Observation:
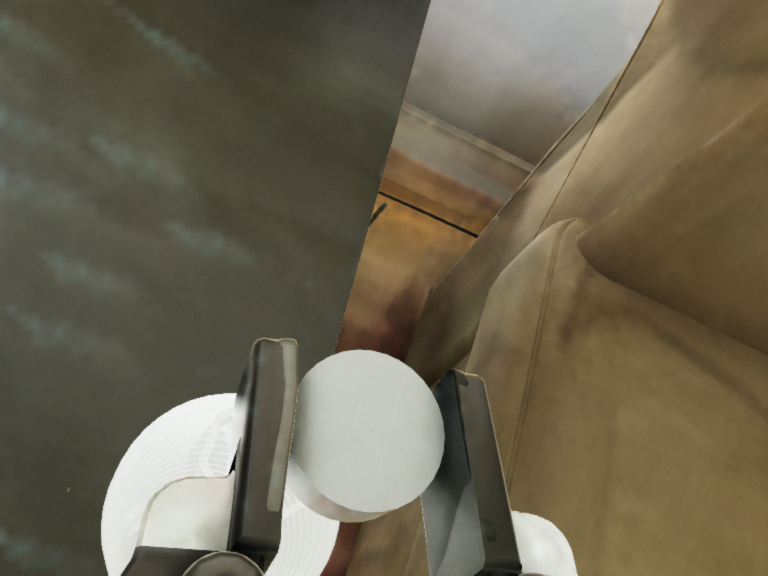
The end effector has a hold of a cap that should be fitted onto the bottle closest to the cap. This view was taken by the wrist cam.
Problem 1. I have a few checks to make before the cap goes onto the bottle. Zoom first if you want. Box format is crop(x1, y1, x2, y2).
crop(120, 146, 550, 576)
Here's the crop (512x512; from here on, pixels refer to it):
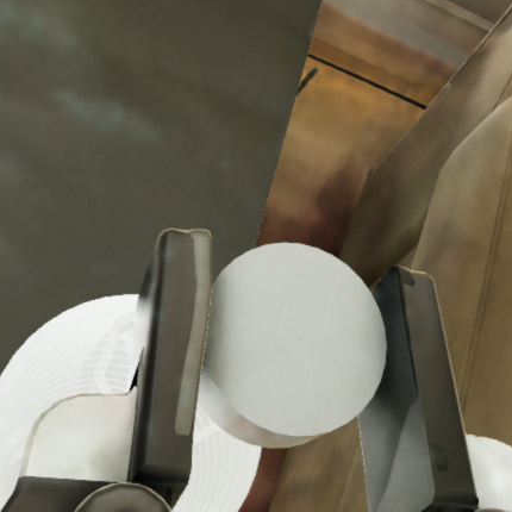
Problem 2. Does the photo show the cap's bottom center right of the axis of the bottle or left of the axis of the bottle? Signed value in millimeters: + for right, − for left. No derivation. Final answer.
15.6
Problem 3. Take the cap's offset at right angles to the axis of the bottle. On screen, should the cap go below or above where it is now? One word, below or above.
below
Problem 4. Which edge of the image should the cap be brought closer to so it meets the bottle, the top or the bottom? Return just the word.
bottom
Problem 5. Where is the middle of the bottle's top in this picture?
[174, 370]
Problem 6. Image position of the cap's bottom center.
[274, 353]
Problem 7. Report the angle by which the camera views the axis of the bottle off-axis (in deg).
17
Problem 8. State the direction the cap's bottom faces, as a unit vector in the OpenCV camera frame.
[-0.33, 0.45, 0.83]
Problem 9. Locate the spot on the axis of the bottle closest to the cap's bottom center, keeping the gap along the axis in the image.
[177, 365]
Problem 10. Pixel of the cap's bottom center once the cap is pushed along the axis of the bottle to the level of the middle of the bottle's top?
[269, 357]
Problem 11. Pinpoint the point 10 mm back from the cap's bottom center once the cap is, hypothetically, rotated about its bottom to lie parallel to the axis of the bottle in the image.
[293, 336]
